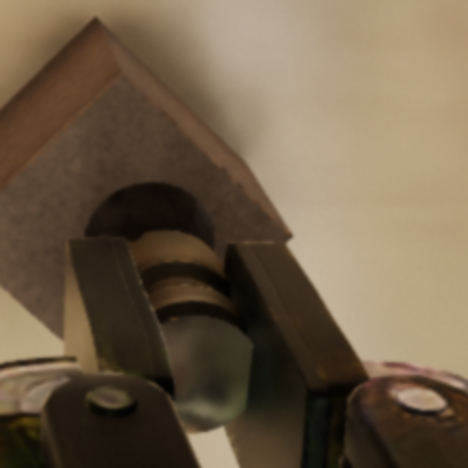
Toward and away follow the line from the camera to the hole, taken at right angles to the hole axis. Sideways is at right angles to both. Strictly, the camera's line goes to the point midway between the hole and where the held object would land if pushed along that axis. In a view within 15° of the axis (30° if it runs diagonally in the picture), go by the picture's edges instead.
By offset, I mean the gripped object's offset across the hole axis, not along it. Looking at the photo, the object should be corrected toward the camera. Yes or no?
Yes
